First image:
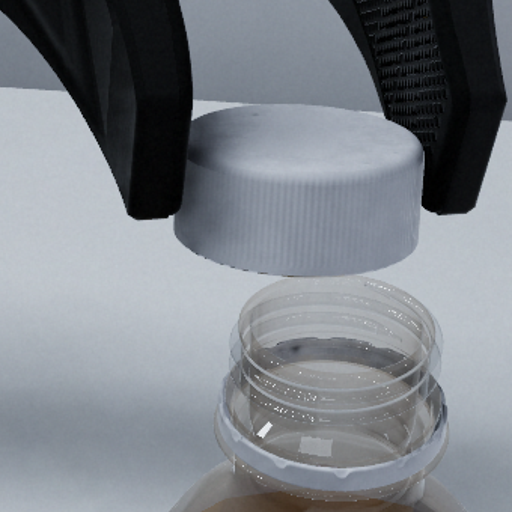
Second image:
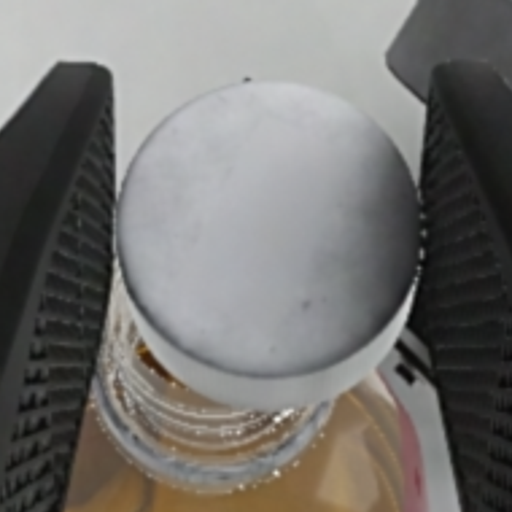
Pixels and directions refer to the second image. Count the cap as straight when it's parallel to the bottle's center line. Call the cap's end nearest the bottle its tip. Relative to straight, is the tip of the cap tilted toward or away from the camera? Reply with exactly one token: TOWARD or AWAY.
AWAY
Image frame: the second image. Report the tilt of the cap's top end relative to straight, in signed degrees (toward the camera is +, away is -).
+9°
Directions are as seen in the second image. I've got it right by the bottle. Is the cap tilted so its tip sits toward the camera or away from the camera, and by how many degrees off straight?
Tip away from the camera, 9°
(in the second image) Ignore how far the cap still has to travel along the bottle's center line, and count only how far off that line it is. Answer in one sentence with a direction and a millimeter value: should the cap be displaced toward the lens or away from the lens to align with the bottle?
It should be displaced 1.8 mm away from the lens.
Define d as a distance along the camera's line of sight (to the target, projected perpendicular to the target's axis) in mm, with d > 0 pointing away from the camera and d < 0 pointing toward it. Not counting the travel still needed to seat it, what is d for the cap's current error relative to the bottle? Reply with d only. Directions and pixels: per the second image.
-1.8
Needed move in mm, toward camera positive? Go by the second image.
-1.8 mm
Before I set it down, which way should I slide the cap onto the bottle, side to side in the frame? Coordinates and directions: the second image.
Left
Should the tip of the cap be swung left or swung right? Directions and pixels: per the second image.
It should be swung left.
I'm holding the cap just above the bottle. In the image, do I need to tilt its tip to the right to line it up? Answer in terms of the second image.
No
